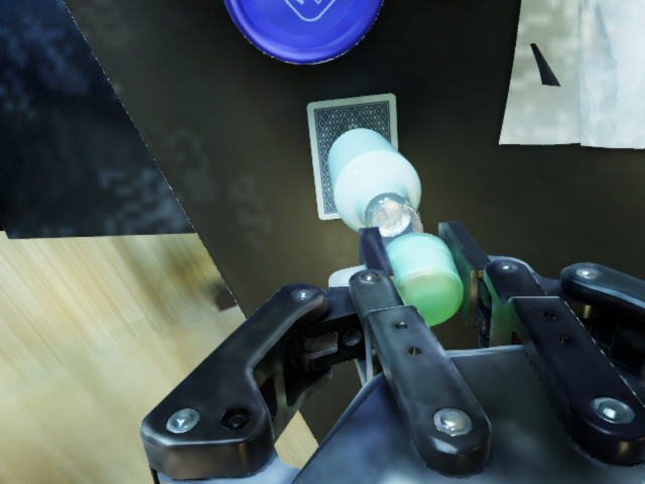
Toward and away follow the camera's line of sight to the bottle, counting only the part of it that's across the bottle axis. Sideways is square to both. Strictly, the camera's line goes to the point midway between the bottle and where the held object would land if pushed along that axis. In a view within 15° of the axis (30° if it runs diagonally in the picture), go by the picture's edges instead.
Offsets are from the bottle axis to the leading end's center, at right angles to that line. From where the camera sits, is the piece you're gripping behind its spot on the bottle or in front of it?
In front

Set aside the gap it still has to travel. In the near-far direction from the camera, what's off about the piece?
It's too near the camera.

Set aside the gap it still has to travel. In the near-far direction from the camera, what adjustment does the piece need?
Move it farther from the camera.

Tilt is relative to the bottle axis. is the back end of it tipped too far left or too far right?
left

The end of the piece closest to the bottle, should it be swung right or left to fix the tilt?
It should be swung left.

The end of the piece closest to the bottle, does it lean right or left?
It leans right.

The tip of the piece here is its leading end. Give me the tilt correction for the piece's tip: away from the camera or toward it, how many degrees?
Away from the camera, 9.0°
